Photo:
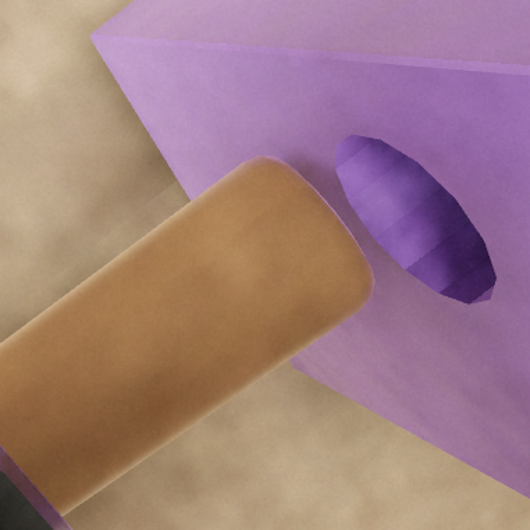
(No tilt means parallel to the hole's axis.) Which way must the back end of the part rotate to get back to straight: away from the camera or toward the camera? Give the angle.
Toward the camera, 11°

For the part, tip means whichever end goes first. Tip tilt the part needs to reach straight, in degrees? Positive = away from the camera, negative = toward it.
+11°

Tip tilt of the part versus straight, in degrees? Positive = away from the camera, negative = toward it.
-11°

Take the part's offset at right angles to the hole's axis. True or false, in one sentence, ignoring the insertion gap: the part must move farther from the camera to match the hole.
False, it must not move farther from the camera.

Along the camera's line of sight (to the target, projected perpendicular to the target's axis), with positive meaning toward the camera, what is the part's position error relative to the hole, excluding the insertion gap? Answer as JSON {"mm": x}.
{"mm": -6.0}

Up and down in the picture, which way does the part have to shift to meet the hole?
Down

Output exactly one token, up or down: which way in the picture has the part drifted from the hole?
up

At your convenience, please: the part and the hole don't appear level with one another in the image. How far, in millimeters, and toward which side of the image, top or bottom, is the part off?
Toward the top, 5.1 mm
